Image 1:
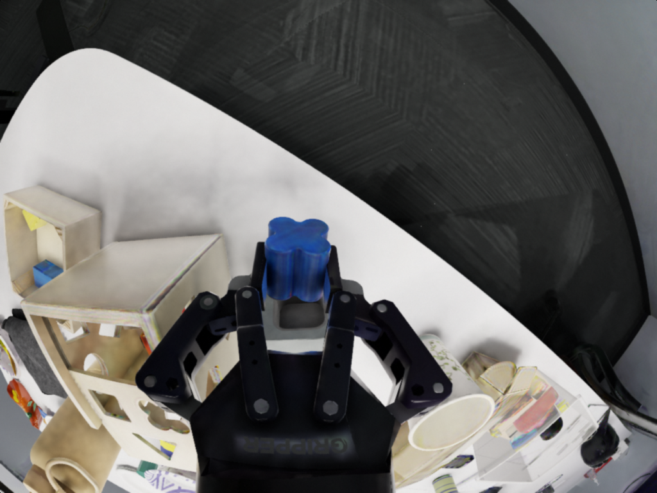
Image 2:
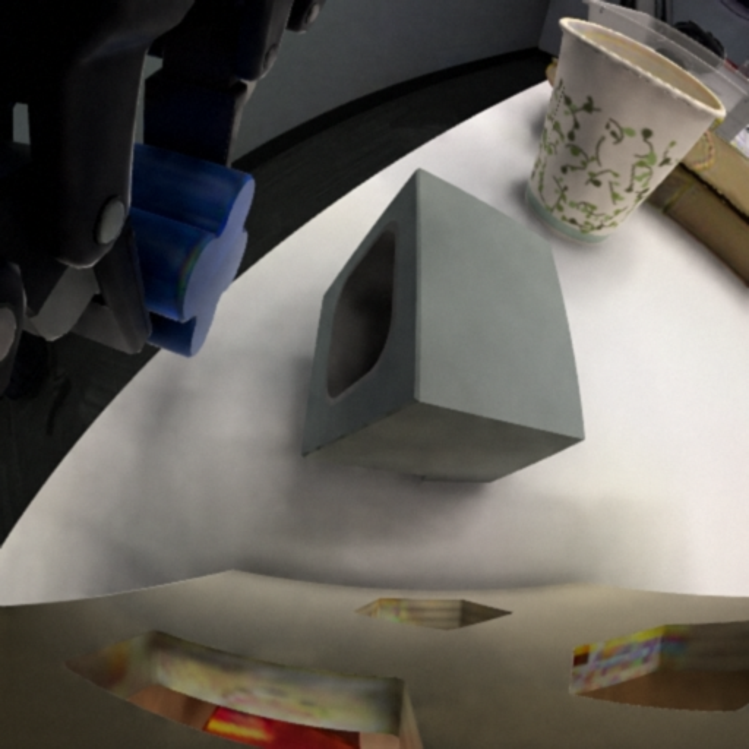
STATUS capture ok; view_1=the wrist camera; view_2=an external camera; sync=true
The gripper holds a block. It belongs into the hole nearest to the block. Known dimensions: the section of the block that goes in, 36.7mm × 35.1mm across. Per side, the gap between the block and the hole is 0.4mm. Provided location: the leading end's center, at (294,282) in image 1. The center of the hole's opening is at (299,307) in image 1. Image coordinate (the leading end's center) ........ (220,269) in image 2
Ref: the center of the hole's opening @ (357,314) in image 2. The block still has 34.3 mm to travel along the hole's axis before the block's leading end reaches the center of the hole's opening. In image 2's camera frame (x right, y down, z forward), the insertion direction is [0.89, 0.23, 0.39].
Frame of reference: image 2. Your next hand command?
Swing the block's tail end 3° toward the bottom of the picture and 9° toward the viewer, pivoting on its leading end. Move the block 1.1 mm toward the bottom of the picture and 1.9 mm away from the viewer. Then slide it straight in.
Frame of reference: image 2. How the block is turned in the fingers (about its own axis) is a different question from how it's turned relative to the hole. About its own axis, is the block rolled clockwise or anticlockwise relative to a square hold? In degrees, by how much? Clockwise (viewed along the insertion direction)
Clockwise, 1°
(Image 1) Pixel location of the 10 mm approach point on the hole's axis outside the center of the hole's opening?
(298,300)
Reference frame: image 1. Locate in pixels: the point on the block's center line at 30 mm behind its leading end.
(297,246)
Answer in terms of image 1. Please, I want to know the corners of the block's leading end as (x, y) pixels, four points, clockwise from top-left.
(269,263), (321,266), (323,303), (264,300)
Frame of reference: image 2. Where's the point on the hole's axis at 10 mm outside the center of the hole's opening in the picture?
(319,302)
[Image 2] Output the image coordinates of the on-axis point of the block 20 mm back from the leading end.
(144,244)
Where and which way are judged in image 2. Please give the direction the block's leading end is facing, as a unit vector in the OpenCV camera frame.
[0.92, 0.32, 0.24]
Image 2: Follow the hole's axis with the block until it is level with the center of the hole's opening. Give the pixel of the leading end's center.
(361,311)
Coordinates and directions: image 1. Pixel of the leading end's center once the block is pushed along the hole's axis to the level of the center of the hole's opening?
(299,310)
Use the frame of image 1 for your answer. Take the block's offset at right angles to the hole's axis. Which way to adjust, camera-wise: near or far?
Far.
